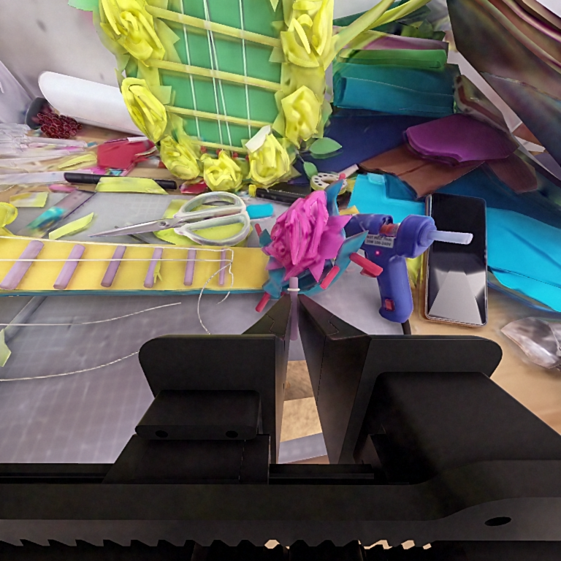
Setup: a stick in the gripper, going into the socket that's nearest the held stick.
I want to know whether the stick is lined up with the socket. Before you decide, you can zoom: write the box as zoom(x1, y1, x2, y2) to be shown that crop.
zoom(190, 260, 340, 410)
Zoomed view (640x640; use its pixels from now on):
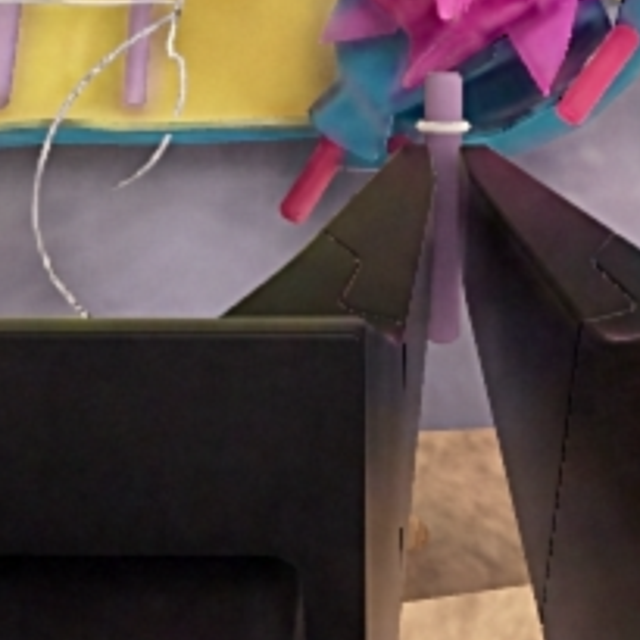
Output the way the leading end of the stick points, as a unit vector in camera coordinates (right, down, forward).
[0.00, 1.00, 0.02]
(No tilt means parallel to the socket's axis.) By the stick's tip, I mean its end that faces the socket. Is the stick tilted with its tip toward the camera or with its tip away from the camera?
It's tilted 4° with its tip toward the camera.
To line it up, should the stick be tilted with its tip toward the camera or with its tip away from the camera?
Tilt it 4° with its tip away from the camera.
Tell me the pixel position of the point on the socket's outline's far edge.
(409,514)
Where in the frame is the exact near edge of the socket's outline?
(402,548)
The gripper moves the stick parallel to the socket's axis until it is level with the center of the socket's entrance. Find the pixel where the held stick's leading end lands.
(407,503)
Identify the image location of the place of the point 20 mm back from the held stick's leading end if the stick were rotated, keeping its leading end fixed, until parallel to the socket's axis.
(468,212)
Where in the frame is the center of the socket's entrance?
(405,530)
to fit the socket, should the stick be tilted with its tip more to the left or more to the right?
left
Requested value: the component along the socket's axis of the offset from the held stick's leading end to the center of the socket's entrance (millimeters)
27.3
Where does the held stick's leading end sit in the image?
(441,339)
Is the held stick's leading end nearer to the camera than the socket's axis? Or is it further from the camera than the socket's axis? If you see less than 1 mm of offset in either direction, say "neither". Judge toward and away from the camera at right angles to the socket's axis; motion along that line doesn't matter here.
further
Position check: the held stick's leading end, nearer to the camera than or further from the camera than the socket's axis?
further
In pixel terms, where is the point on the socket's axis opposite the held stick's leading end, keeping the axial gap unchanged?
(441,358)
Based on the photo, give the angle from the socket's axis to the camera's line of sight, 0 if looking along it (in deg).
52
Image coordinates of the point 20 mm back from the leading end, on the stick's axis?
(442,206)
